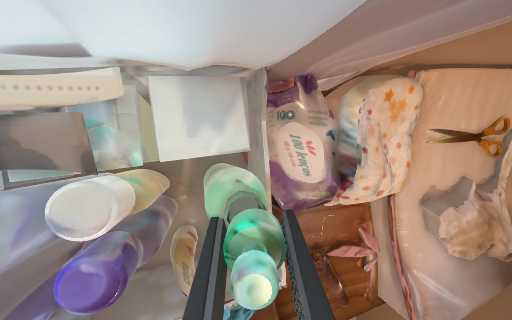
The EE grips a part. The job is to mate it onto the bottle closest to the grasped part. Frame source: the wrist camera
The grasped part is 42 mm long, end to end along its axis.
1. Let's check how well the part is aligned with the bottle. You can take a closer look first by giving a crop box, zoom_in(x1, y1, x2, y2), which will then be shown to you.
zoom_in(180, 140, 360, 320)
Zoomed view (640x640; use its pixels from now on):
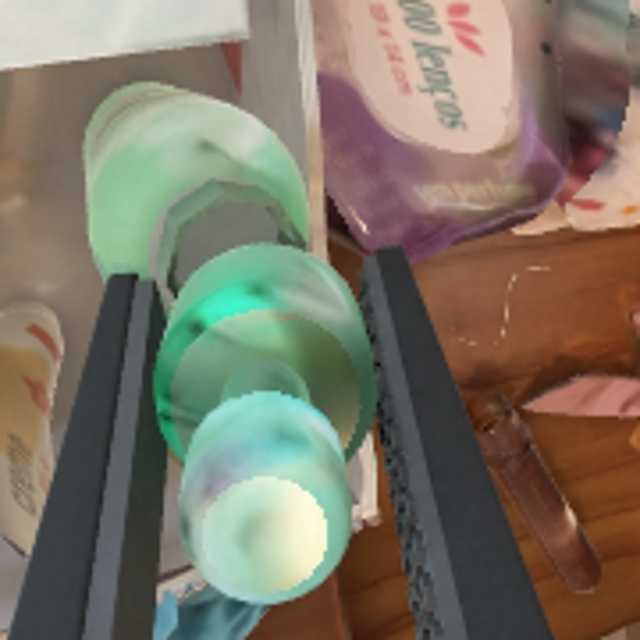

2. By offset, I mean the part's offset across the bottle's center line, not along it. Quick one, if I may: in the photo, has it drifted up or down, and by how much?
Down, 8.5 mm

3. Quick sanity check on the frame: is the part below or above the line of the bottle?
Below

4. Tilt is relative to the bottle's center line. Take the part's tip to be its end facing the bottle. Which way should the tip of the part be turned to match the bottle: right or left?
Left

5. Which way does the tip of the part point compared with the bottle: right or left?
Right

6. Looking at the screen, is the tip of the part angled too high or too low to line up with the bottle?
Too high

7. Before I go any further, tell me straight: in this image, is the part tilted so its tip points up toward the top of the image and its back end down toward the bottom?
Yes

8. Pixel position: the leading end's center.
[265, 336]

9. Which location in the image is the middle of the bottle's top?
[239, 263]

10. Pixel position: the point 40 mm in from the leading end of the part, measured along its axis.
[265, 520]

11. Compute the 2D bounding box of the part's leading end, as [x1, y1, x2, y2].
[168, 243, 362, 427]

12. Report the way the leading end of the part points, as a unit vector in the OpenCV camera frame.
[0.00, -0.11, 0.99]

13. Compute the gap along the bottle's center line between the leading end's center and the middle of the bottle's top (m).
0.0137 m

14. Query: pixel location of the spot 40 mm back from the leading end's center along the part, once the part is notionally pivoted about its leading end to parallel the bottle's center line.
[364, 482]

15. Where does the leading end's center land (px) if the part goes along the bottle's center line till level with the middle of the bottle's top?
[245, 307]
